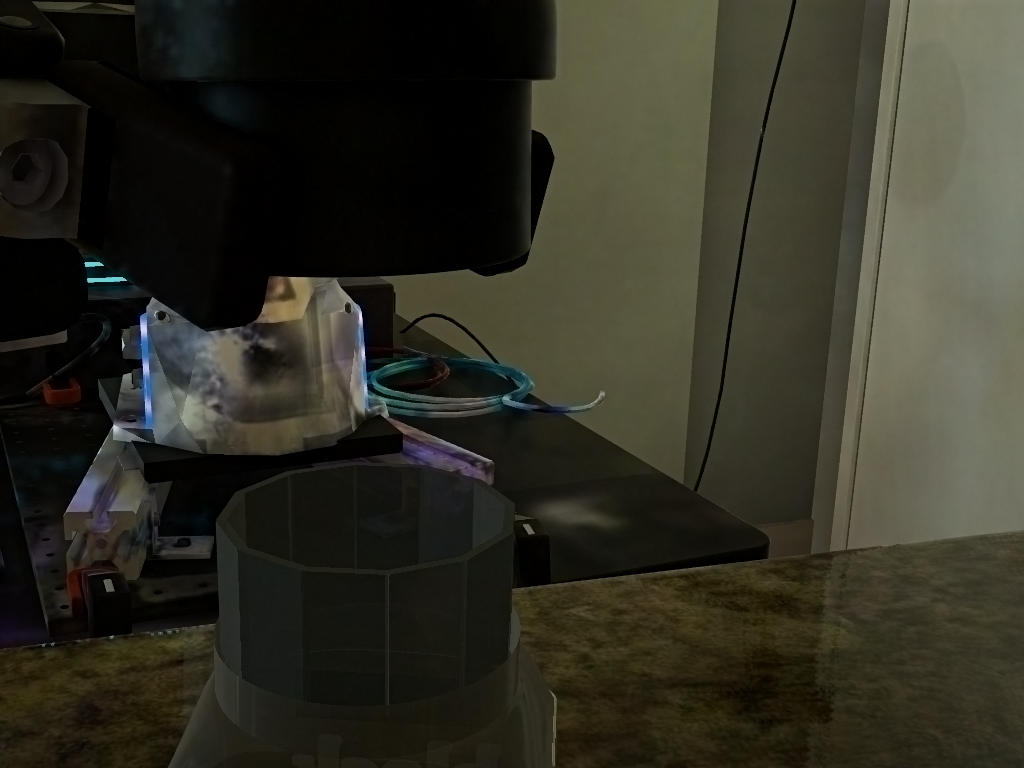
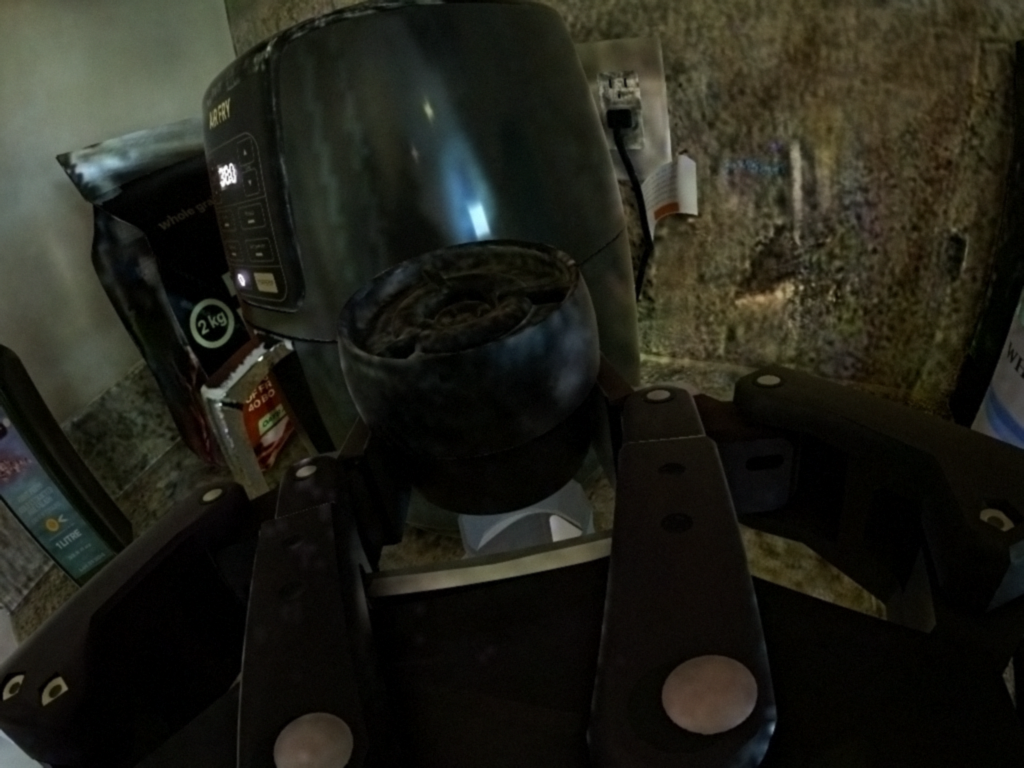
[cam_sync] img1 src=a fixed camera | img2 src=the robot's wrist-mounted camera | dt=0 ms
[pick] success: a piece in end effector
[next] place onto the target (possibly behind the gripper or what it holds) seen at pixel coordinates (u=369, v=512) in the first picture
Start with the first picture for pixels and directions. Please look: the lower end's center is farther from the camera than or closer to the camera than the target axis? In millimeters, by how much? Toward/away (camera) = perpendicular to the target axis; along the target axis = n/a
5.4 mm farther
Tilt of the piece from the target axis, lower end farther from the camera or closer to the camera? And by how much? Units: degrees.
3° closer
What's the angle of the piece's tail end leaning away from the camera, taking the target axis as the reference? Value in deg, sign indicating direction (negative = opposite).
+3
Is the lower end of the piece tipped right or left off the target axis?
right
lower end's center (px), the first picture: (356, 252)
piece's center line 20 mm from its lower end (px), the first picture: (351, 99)
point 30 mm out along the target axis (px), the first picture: (368, 298)
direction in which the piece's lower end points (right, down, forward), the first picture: [0.00, 0.97, 0.23]
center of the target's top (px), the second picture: (524, 514)
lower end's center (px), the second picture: (496, 441)
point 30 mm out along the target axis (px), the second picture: (507, 441)
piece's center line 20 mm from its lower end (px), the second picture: (479, 376)
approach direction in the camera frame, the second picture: [0.16, 0.81, 0.56]
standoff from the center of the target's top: 35.1 mm
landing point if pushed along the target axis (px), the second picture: (517, 528)
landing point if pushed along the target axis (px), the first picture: (357, 497)
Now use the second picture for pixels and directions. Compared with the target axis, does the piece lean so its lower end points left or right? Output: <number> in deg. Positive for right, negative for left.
+1
